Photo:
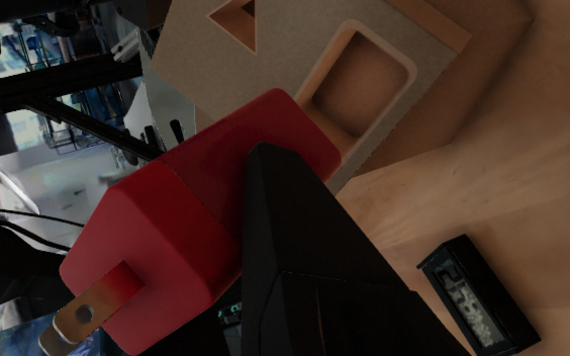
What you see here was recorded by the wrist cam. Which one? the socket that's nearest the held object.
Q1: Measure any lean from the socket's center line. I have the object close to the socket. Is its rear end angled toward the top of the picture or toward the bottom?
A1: Bottom
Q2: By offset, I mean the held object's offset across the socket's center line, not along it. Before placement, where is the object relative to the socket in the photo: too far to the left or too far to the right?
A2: It's too far to the left.
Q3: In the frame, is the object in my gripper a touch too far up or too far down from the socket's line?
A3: down
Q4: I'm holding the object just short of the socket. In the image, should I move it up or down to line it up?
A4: up
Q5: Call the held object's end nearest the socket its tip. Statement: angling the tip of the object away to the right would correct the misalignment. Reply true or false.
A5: false
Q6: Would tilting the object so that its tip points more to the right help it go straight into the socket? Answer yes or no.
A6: no
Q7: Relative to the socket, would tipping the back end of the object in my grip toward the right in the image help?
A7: Yes
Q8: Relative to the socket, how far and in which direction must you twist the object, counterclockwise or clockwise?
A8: Twist it 10° counterclockwise.
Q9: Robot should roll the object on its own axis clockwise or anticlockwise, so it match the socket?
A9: anticlockwise
